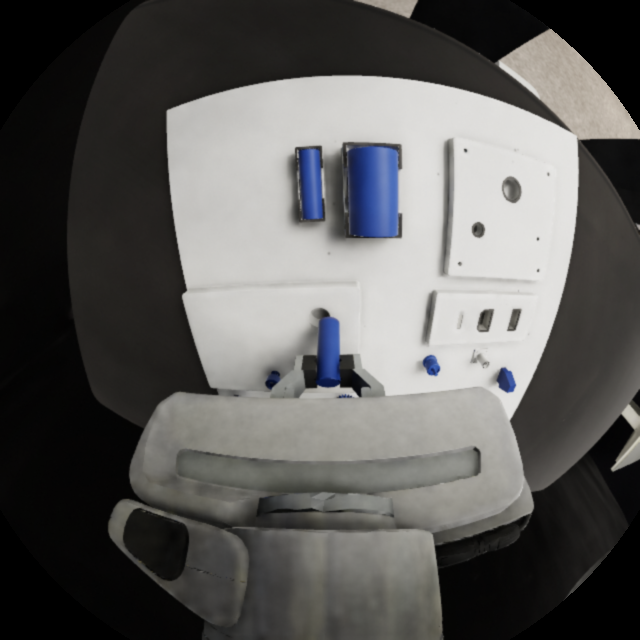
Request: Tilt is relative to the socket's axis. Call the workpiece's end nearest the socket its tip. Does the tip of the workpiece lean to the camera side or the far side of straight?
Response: It leans to the camera side, by 25°.

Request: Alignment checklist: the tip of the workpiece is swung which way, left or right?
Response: left

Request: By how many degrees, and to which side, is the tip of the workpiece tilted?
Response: 3° to the left

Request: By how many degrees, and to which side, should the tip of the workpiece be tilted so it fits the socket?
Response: 3° to the right

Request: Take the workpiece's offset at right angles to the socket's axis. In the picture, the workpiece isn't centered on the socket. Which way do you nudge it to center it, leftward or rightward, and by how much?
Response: Leftward, 7.7 mm

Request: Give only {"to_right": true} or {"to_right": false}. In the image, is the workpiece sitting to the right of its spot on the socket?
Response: {"to_right": true}
